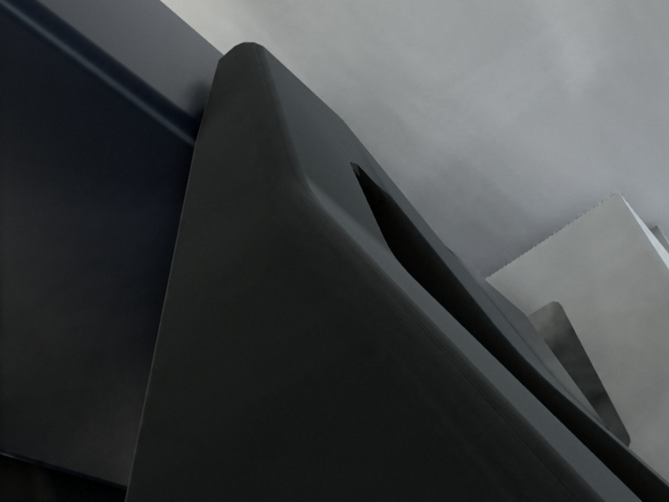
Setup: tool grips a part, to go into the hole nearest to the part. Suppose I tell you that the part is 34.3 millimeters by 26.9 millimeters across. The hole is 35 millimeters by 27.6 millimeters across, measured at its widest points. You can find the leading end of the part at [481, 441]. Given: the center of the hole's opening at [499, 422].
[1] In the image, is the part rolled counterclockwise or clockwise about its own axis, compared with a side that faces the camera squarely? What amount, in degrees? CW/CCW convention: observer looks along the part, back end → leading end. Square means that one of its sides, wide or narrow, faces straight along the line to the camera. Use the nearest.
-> clockwise, 27.1 deg

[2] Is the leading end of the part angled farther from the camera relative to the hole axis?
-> yes

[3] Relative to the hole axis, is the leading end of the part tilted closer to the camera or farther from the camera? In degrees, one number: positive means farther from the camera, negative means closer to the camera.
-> 1.8

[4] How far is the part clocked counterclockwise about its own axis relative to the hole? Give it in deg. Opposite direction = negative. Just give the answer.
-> 8.9

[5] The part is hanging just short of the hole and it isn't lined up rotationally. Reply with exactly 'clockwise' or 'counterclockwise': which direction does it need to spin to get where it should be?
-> clockwise

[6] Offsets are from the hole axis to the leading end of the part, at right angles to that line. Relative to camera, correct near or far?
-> Far

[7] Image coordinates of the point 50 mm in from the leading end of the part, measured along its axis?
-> [278, 327]

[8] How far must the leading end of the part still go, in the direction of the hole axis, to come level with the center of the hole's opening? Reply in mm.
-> 4.7 mm

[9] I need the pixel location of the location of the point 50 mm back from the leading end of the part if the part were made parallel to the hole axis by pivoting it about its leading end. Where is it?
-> [268, 327]

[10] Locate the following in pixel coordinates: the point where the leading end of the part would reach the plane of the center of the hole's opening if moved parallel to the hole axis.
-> [495, 449]

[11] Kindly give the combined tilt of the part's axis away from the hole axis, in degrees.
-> 1.9 deg
